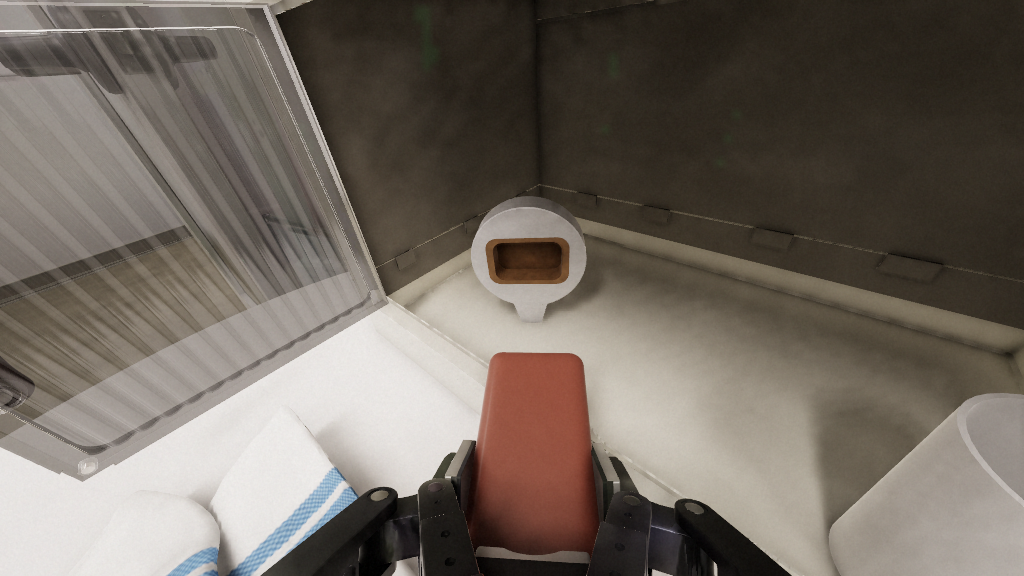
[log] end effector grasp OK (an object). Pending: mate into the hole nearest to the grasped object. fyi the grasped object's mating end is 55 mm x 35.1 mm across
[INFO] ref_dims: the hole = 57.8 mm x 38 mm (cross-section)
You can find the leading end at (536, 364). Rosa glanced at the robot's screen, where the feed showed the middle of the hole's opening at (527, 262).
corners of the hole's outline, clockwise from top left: (491, 243), (562, 241), (561, 280), (496, 280)
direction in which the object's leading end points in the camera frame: [0.08, -0.68, 0.73]
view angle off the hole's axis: 32°
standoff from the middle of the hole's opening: 99.9 mm
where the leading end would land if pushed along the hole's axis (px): (541, 273)

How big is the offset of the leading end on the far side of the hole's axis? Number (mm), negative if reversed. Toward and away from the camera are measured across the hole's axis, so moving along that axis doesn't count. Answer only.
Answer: 9.7

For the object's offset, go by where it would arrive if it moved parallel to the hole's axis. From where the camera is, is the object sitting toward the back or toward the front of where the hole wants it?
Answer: back

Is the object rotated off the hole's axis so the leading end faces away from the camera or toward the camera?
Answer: toward

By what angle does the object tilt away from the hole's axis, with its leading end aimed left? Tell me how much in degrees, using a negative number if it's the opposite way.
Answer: 2
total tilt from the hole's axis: 6°
